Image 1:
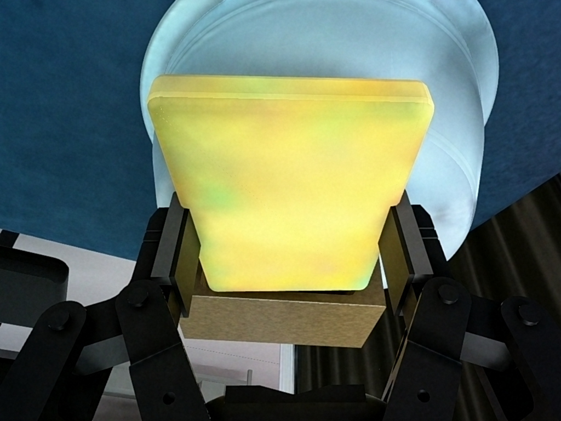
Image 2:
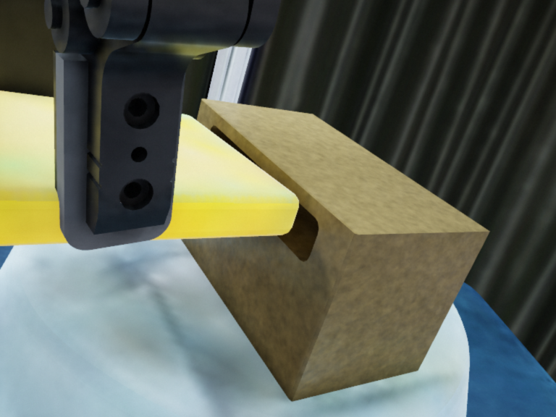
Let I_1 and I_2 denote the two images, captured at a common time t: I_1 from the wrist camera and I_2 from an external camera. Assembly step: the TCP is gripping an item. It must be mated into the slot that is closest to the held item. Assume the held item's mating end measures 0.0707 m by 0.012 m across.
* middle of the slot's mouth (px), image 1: (278,278)
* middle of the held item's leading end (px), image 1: (287,280)
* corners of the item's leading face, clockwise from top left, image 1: (213,270), (361,269), (364,291), (211,292)
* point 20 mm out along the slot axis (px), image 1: (281,255)
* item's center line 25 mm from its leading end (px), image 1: (288,252)
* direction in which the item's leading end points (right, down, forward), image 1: [0.00, 0.60, 0.80]
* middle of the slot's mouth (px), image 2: (252,184)
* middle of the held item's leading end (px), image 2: (236,167)
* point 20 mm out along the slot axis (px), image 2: (194,182)
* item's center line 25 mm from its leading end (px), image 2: (163,162)
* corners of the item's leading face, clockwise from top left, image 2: (193,115), (305,199), (293,235), (186,144)
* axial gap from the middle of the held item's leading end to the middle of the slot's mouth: 0.0049 m
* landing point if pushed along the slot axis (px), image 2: (250,168)
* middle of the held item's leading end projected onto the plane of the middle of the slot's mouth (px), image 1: (286,286)
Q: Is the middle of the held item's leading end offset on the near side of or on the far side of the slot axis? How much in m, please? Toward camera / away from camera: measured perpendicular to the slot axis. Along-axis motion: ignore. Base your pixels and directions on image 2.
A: 0.0019 m to the far side
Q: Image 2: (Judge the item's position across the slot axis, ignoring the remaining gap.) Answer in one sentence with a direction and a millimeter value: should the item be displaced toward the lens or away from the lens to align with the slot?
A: It should be displaced 1.9 mm toward the lens.
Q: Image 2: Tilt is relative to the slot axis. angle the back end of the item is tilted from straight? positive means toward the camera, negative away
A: +4°
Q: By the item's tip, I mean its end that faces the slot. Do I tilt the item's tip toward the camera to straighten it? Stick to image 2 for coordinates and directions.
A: Yes.
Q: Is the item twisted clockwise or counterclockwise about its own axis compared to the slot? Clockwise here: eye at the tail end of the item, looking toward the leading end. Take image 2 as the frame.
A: counterclockwise
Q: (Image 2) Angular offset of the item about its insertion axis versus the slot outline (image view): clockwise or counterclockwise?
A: counterclockwise
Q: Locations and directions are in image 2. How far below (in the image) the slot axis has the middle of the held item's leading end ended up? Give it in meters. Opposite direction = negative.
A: -0.0051
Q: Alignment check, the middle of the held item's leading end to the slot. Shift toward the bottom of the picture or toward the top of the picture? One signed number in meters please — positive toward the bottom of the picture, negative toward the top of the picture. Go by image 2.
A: 0.0051
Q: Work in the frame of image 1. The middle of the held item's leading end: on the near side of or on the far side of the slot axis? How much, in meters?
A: 0.0034 m to the near side
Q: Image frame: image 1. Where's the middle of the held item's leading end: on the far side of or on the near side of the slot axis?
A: near side
